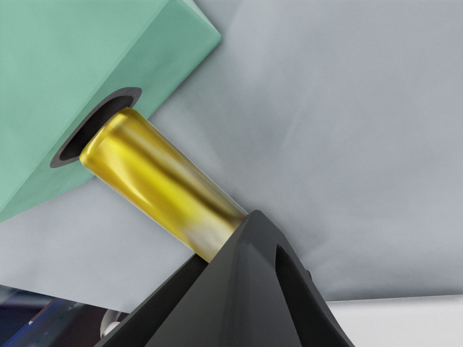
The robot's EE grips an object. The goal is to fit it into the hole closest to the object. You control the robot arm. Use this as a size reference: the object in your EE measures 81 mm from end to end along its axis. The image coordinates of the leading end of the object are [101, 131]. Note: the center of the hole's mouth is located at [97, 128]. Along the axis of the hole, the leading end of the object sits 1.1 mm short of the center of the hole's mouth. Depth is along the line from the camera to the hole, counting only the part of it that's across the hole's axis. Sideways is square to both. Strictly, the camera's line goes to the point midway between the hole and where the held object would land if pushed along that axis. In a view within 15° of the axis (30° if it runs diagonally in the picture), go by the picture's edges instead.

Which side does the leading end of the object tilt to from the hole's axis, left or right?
left
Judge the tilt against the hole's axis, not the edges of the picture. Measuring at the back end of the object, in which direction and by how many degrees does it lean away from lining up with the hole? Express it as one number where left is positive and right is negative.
-7°
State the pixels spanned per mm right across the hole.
4.0
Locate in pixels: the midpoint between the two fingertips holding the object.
[241, 240]
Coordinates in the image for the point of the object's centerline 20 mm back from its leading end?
[159, 180]
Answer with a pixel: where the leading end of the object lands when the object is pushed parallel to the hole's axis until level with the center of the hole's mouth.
[98, 128]
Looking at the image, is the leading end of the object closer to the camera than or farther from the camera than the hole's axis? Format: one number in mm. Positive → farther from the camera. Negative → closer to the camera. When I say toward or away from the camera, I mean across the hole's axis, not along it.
+0.1
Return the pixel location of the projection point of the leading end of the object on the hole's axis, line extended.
[100, 132]
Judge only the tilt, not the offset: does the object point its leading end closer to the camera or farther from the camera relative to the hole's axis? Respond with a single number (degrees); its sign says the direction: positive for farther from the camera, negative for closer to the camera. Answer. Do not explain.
-10
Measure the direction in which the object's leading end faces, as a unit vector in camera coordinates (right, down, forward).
[-0.68, -0.66, -0.32]
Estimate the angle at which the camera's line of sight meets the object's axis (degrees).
83
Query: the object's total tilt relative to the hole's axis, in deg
13
